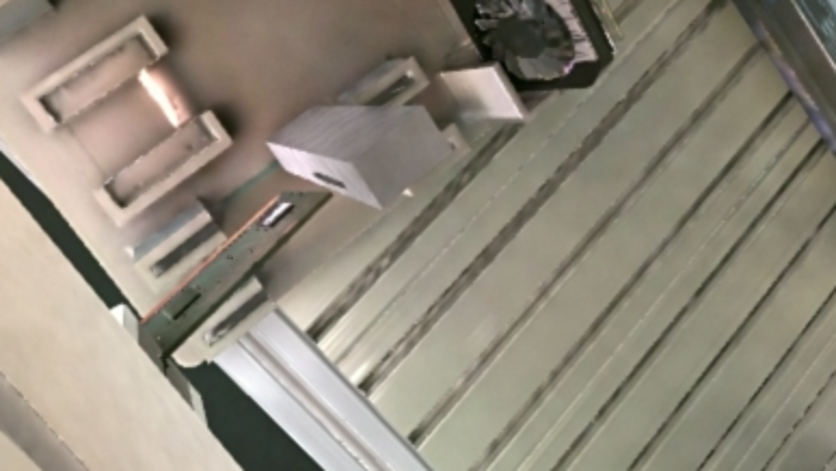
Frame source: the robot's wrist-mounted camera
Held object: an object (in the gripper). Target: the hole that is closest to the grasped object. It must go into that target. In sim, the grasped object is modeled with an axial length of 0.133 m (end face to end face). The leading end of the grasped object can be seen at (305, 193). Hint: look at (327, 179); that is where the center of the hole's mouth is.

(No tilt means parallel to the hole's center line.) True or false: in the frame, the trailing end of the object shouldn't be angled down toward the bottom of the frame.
True
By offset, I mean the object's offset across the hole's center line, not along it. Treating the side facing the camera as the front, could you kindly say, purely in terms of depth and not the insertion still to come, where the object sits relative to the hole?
In front of it
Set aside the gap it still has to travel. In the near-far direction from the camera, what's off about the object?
It's too near the camera.
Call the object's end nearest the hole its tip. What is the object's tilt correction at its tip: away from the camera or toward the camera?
The tip needs 13° toward the camera.
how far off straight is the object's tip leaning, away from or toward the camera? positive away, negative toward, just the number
+13°
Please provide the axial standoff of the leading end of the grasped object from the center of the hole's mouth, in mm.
12
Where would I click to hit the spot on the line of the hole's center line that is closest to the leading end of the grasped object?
(299, 200)
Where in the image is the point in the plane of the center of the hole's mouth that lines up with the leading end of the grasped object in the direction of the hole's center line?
(336, 169)
